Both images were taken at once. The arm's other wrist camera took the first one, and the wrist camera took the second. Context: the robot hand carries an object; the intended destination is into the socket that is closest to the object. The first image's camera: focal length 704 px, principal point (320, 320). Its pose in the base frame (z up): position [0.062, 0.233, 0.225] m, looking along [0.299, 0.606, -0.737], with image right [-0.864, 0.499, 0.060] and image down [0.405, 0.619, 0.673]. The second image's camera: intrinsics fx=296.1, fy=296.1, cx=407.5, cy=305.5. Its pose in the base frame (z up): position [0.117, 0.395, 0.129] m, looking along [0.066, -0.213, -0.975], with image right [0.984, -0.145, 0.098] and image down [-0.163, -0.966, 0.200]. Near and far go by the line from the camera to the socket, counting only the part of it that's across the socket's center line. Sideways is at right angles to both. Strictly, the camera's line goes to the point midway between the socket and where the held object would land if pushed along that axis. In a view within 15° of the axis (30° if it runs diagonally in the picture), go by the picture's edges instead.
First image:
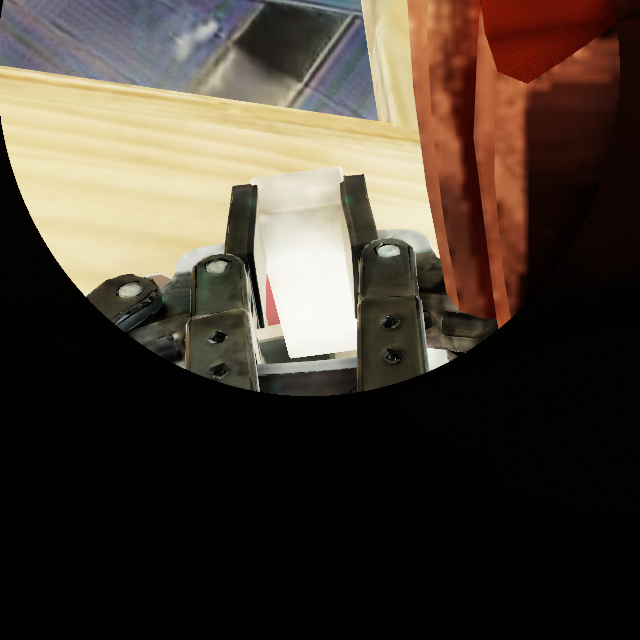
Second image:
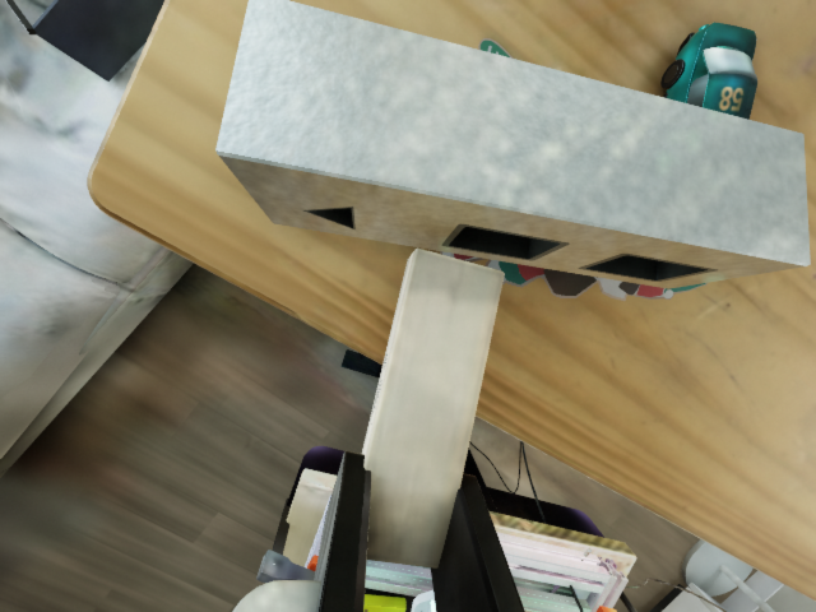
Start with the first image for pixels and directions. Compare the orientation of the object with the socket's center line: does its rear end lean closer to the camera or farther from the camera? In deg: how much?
1° farther
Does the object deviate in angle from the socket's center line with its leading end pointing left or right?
Left
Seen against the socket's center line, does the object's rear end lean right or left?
Right
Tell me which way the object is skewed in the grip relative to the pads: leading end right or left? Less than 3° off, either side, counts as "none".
none
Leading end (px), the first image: (323, 337)
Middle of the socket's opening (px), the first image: (292, 356)
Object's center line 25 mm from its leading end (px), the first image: (316, 297)
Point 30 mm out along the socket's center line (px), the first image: (272, 316)
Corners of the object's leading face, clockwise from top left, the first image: (286, 325), (355, 316), (360, 350), (289, 359)
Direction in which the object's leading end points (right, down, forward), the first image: [0.09, 0.54, 0.84]
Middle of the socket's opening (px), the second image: (500, 244)
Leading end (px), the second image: (453, 264)
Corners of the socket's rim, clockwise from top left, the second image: (465, 226), (561, 243), (529, 259), (447, 245)
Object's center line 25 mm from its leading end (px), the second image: (434, 352)
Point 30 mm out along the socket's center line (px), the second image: (491, 350)
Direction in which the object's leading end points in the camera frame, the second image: [0.23, -0.97, 0.08]
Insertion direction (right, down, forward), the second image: [0.12, -0.98, 0.13]
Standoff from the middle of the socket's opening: 0.77 cm
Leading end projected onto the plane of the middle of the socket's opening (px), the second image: (456, 238)
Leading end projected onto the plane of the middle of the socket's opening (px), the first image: (326, 347)
